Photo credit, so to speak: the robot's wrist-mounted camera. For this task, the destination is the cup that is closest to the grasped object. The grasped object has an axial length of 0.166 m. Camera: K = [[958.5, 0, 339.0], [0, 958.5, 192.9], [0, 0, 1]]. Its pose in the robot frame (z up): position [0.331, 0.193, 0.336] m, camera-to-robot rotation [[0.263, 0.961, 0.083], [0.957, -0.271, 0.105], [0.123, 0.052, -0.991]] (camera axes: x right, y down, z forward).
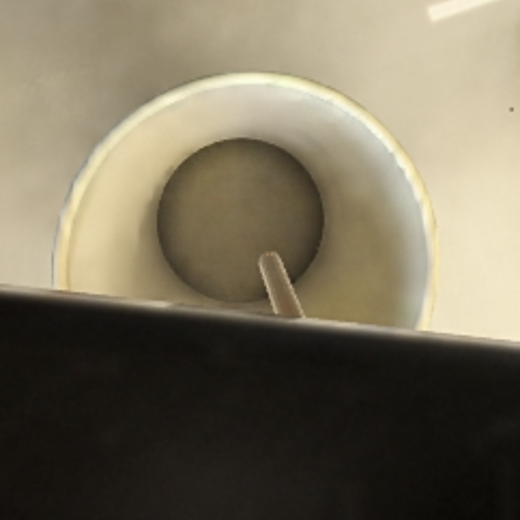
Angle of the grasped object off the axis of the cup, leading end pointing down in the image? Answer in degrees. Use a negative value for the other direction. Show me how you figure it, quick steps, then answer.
Leading end at (269, 260)
30 mm back along its center line: (282, 297)
If it were straight, that would be at (277, 279)
The difference has a component of 18.0 px down in the image
At about 5.14 px/mm, that's 18.0 / 5.14 = 3.5 mm
Its back end leans asin(3.5 / 30) = 7° that way, so its leading end points up in the image
Answer: -7
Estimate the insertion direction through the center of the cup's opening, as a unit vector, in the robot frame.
[0.00, 0.00, -1.00]
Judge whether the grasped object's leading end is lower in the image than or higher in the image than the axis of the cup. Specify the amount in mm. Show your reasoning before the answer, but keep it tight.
Leading end at (269, 260), cup at (250, 264)
Gap along the axis ≈ 5.7 mm
Pushed straight in, it lands at (267, 257)
Its miss has a component of 6.6 px up in the image
Scale that way ≈ 4.33 px/mm
Offset = 6.6 / 4.33 = 1.5 mm
Answer: 1.5 mm higher
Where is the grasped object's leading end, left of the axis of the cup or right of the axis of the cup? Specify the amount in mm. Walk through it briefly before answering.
Leading end at (269, 260), cup at (250, 264)
Gap along the axis ≈ 5.7 mm
Pushed straight in, it lands at (267, 257)
Its miss has a component of 18.0 px right
Scale that way ≈ 4.37 px/mm
Offset = 18.0 / 4.37 = 4.1 mm
Answer: 4.1 mm right
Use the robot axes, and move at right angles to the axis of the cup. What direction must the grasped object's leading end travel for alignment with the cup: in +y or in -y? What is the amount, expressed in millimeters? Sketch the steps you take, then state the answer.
Move right ≈ -4.1 mm, along [0.27, 0.96, 0.00]
Move down in the image ≈ 1.5 mm, along [0.96, -0.27, 0.00]
y: -4.1 × 0.96 + 1.5 × -0.27 = -4.3 mm
Answer: 4.3 mm -y
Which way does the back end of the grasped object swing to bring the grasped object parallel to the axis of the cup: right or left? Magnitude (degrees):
2° left
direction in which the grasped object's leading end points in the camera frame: [-0.16, -0.17, 0.97]
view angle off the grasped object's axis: 15°
